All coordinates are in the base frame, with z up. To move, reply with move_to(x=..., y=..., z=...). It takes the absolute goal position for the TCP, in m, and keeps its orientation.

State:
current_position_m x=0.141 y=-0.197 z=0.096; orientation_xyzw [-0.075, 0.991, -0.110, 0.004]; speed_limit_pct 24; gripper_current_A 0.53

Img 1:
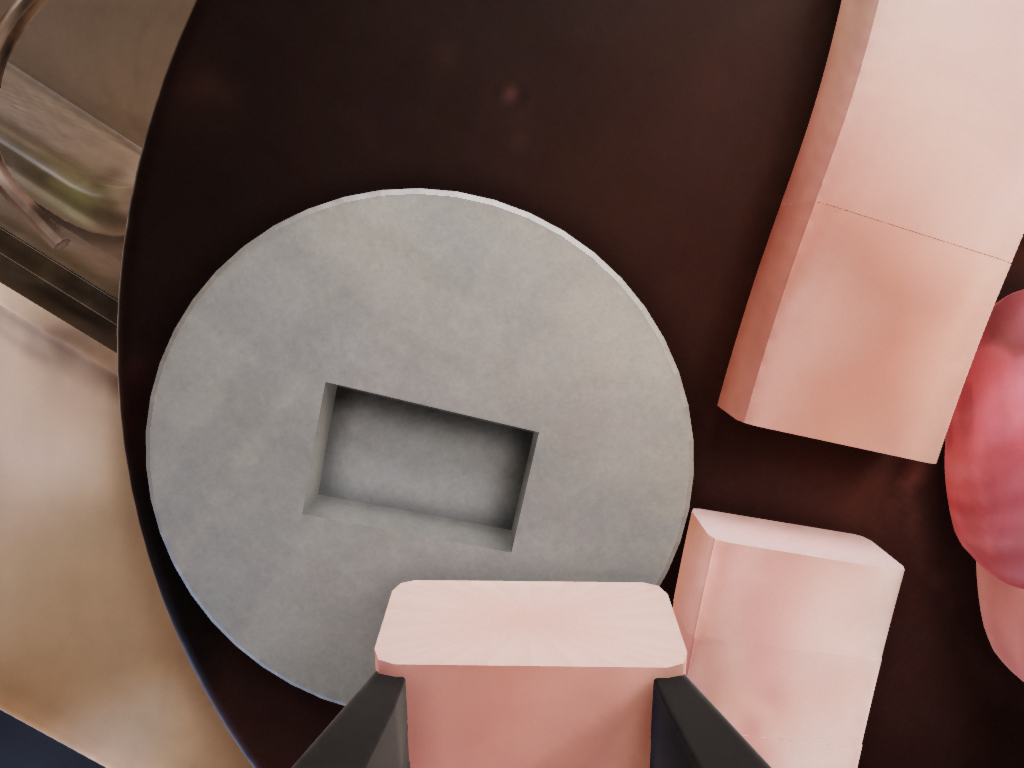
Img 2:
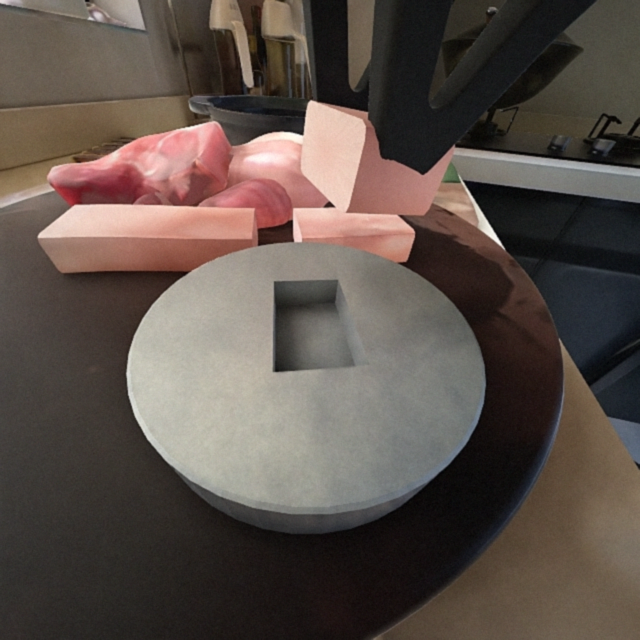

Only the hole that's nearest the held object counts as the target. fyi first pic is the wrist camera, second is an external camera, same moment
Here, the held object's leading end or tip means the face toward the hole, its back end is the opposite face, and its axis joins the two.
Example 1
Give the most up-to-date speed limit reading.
24%
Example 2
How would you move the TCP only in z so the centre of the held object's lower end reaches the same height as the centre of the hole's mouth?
move_to(x=0.141, y=-0.197, z=0.066)
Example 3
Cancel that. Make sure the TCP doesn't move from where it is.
move_to(x=0.141, y=-0.197, z=0.096)
